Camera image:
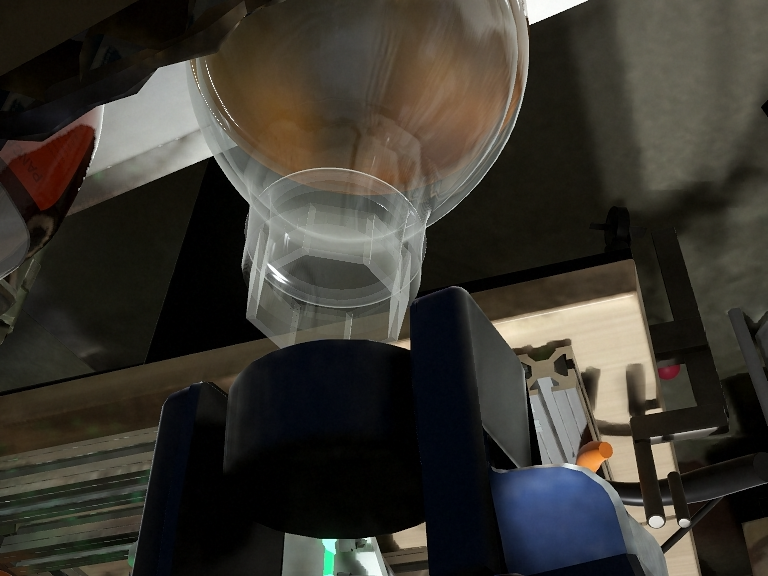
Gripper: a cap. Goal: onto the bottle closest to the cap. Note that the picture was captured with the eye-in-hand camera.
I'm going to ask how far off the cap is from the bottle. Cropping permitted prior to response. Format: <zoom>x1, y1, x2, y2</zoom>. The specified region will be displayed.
<zoom>140, 146, 570, 576</zoom>
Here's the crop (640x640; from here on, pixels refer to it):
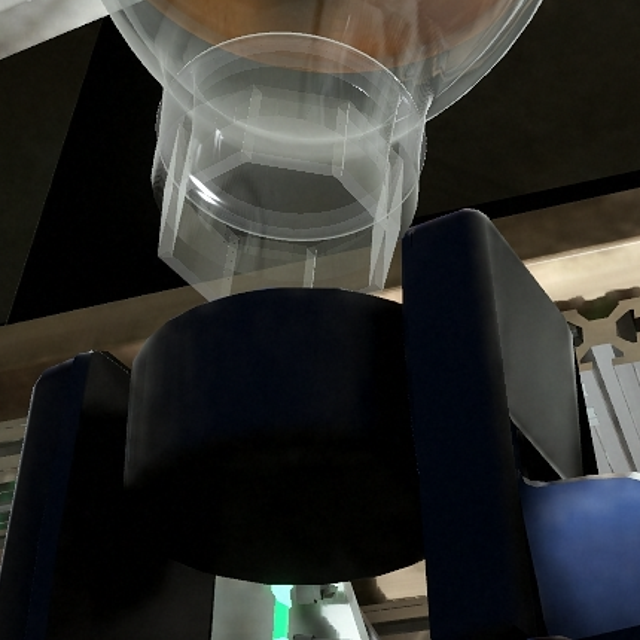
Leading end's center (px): [302, 382]
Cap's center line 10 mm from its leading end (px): [301, 484]
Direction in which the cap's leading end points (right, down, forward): [-0.03, -0.78, 0.62]
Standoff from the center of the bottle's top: 17.4 mm
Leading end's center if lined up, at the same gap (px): [258, 384]
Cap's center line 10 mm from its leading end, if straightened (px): [293, 478]

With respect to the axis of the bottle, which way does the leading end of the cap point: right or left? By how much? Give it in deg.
Left, 5°

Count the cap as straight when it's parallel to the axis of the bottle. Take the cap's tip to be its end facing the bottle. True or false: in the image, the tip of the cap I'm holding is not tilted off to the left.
False

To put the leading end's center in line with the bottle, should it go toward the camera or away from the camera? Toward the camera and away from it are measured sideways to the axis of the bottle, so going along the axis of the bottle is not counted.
Away

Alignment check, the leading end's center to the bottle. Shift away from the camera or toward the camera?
Away

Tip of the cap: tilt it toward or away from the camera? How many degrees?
Away, 6°

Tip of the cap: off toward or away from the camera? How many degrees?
Toward, 6°
